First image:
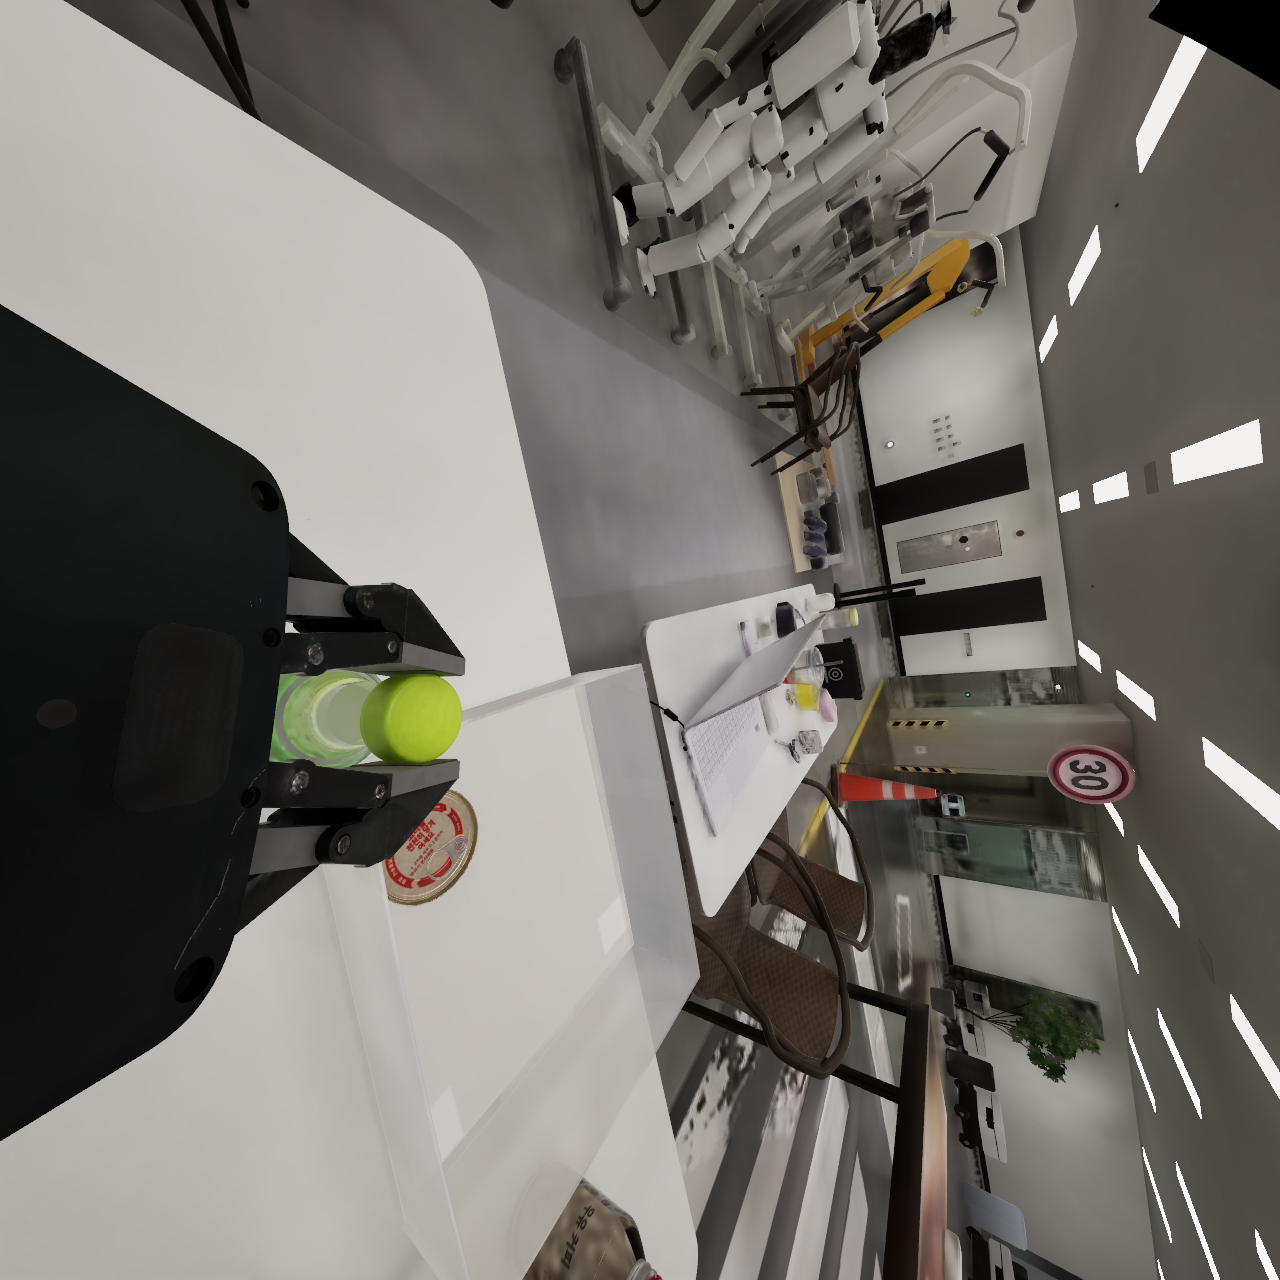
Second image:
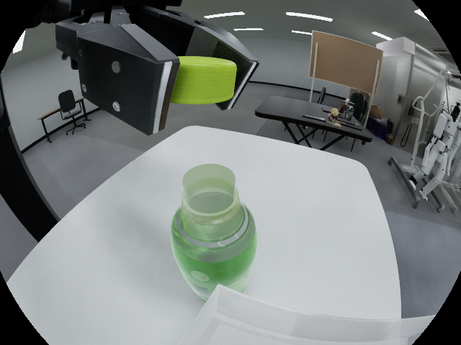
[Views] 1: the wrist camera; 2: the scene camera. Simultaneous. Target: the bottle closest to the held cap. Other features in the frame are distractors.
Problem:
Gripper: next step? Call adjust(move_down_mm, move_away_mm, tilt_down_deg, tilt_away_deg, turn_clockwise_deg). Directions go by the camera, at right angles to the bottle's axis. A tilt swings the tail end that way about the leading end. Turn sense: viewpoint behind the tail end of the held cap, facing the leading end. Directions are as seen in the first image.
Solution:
adjust(-2.5, 3.3, -1, -9, 0)
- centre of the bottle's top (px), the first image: [363, 712]
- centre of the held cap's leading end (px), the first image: [404, 717]
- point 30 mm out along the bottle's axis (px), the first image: [399, 710]
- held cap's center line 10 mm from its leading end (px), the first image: [423, 717]
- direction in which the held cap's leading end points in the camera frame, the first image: [-0.89, 0.09, 0.45]
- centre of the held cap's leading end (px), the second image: [193, 90]
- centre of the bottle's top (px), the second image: [208, 178]
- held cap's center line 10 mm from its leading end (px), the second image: [195, 65]
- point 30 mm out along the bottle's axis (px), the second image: [205, 117]
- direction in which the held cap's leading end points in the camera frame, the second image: [-0.13, 0.73, 0.67]
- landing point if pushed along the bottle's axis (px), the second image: [200, 178]
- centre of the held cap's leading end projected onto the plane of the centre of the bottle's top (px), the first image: [354, 719]
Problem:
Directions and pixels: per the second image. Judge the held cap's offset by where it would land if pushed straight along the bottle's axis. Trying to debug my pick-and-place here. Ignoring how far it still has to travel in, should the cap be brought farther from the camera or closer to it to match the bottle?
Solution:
Closer
